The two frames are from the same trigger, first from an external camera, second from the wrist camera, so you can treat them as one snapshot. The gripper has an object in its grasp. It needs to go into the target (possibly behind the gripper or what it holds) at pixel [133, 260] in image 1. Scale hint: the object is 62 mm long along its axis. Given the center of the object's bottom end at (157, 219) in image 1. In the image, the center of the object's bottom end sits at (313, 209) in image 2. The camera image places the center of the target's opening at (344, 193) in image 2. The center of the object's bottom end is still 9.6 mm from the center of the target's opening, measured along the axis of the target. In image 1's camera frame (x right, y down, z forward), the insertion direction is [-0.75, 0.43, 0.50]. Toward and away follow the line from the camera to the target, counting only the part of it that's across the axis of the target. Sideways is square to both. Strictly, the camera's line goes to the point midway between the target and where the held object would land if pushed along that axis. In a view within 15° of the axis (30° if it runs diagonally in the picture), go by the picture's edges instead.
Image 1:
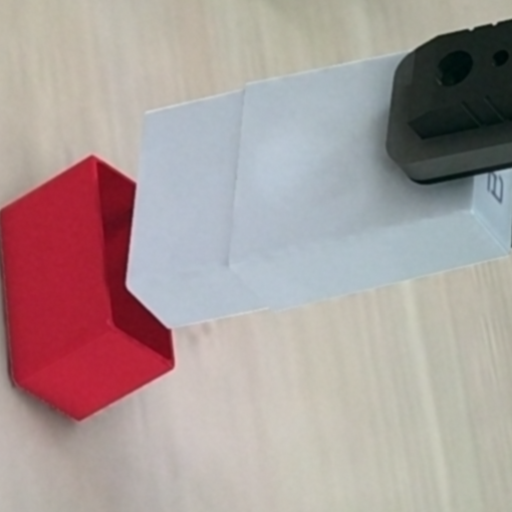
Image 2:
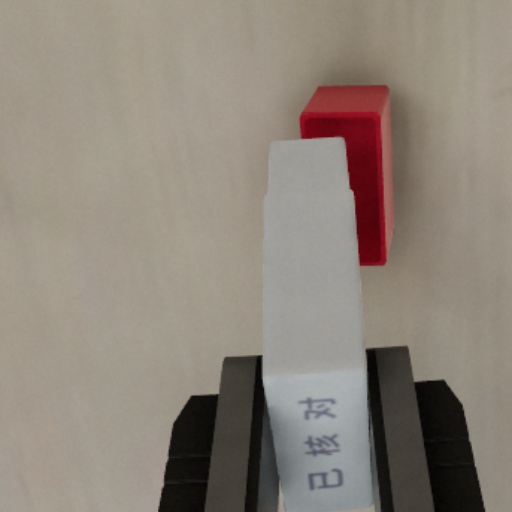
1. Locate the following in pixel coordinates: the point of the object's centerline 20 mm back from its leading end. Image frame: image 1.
(263, 196)

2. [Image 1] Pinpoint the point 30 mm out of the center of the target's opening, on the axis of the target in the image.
(272, 179)

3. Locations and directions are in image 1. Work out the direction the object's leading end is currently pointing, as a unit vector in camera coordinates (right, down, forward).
[-0.86, 0.17, 0.48]

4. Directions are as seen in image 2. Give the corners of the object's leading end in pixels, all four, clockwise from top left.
(269, 141), (344, 136), (352, 268), (286, 273)

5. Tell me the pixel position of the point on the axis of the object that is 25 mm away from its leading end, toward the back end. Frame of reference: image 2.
(316, 286)

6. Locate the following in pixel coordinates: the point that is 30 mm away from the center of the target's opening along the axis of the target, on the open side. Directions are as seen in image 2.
(321, 255)

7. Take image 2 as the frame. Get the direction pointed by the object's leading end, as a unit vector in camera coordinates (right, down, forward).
[-0.07, -0.62, 0.78]

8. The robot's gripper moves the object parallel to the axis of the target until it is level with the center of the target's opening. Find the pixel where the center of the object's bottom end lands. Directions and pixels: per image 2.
(321, 191)

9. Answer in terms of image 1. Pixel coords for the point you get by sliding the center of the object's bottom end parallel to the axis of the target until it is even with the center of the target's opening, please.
(113, 245)

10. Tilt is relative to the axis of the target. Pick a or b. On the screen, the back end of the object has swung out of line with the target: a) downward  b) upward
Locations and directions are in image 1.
a

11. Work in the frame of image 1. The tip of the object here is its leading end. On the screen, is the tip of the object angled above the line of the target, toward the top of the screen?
Yes

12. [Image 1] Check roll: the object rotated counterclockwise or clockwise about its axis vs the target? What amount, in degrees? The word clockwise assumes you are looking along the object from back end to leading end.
Clockwise, 1°

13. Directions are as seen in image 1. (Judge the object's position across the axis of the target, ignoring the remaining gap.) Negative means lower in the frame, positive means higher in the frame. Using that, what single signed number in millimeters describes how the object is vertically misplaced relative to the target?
+3.8 mm

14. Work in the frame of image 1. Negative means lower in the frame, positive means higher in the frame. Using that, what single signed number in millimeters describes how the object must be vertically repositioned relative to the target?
-3.8 mm

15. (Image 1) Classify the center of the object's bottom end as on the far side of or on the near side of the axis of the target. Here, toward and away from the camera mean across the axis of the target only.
Near side

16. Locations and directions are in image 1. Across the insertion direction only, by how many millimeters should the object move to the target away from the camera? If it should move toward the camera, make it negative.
+3.6 mm

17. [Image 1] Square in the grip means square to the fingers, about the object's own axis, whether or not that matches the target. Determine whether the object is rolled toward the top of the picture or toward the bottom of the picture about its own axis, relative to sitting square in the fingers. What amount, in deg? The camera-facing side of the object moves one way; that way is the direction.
0°

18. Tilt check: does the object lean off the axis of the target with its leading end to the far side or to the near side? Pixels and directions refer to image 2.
Near side

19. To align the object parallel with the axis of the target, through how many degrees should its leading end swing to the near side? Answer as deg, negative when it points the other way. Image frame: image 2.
-7
